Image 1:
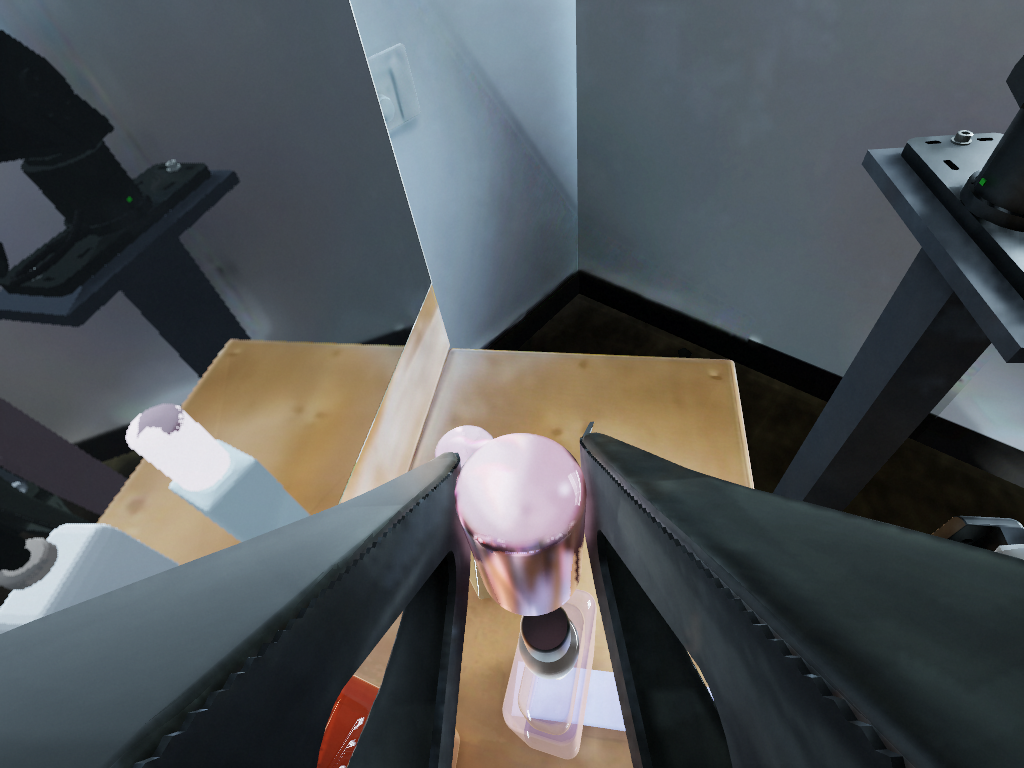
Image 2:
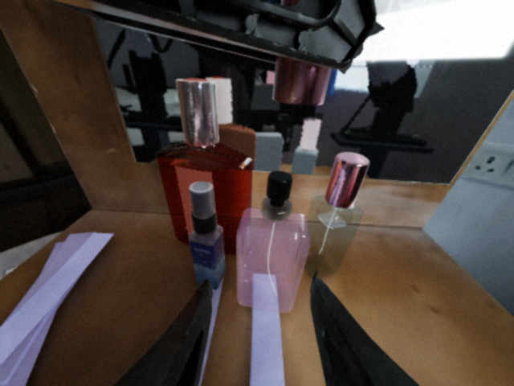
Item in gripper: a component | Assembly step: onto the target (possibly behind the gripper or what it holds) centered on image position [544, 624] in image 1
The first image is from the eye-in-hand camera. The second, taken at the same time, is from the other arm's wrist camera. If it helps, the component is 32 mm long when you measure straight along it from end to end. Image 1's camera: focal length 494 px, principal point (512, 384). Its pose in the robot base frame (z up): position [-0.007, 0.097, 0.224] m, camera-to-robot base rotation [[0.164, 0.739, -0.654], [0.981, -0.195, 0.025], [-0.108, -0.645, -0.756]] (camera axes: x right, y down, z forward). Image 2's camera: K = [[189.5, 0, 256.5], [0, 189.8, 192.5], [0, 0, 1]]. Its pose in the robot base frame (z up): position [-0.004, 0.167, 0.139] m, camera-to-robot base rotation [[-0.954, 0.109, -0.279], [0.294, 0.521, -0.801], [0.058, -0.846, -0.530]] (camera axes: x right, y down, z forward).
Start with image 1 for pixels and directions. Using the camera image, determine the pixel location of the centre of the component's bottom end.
(530, 562)

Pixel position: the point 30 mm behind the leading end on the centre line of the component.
(519, 485)

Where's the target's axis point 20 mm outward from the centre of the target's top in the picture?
(539, 597)

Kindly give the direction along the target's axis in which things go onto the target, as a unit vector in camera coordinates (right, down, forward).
[0.11, 0.65, 0.76]

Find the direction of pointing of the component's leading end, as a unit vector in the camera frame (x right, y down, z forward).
[0.08, 0.64, 0.76]

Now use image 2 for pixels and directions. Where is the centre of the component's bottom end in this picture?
(297, 101)

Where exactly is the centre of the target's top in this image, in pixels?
(280, 175)

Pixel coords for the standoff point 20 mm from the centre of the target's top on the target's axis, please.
(286, 131)

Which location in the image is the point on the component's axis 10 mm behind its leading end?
(302, 69)

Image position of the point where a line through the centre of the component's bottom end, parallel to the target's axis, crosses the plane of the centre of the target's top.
(286, 174)

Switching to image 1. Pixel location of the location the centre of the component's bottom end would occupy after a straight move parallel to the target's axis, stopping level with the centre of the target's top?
(541, 611)

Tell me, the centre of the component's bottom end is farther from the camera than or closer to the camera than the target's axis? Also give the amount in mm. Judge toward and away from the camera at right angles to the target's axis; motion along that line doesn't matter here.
farther, 3.0 mm

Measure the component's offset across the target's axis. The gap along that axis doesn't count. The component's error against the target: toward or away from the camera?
Away

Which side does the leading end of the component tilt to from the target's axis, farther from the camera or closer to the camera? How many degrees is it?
farther, 1 deg

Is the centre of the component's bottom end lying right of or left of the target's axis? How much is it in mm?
left, 0.1 mm

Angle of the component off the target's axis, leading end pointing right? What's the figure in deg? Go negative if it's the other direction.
-1

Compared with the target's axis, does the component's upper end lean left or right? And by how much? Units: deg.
right, 1 deg
